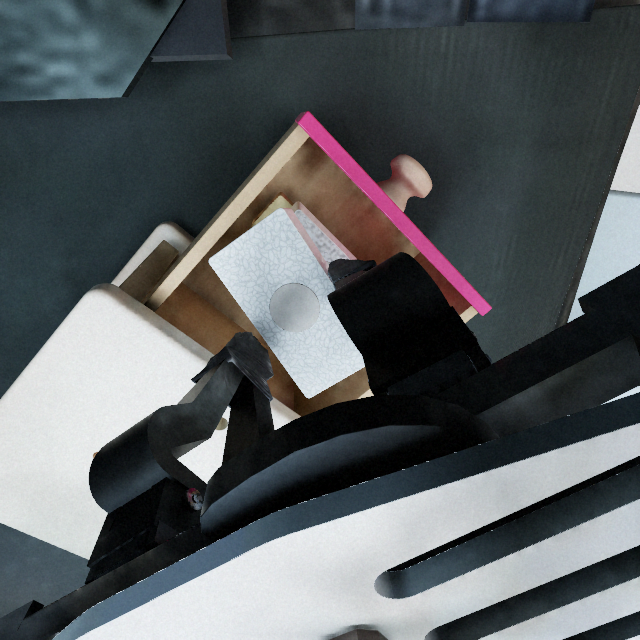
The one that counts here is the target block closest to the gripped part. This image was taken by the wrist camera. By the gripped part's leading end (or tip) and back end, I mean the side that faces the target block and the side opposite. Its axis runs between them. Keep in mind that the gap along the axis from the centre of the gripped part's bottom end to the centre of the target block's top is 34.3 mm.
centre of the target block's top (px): (322, 280)
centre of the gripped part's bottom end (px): (301, 298)
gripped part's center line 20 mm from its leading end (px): (295, 308)
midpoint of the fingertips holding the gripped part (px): (296, 307)
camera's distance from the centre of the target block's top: 21.2 cm
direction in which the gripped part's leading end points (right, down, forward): [0.08, -0.26, 0.96]
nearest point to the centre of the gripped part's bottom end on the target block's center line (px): (327, 308)
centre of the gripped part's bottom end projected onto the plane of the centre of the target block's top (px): (300, 271)
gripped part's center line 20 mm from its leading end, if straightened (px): (302, 318)
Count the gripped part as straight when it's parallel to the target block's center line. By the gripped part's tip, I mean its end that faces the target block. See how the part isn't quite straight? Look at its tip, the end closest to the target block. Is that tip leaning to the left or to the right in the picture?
Right
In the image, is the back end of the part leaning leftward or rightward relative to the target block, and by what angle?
Leftward, 7°
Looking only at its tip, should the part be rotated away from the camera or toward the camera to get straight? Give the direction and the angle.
Toward the camera, 13°
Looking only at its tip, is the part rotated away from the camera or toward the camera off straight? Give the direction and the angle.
Away from the camera, 13°
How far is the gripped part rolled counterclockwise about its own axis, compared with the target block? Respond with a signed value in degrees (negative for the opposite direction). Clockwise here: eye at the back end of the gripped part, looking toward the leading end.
-11
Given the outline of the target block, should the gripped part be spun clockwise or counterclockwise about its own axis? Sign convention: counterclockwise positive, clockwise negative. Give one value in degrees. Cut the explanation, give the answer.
11
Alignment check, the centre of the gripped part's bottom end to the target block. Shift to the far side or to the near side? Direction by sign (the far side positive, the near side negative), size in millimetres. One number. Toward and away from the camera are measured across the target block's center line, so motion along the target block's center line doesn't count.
6.5
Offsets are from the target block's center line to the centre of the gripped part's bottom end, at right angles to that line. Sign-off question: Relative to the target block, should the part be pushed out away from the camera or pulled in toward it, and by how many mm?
Out away from the camera, 6.5 mm
